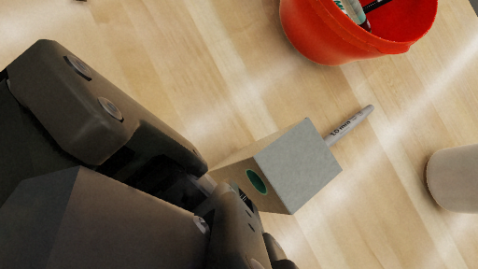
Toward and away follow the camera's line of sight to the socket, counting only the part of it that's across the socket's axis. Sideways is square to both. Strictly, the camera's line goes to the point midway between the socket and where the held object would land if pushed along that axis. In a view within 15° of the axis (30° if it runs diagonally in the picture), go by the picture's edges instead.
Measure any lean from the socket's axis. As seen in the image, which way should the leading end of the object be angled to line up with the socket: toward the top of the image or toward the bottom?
bottom
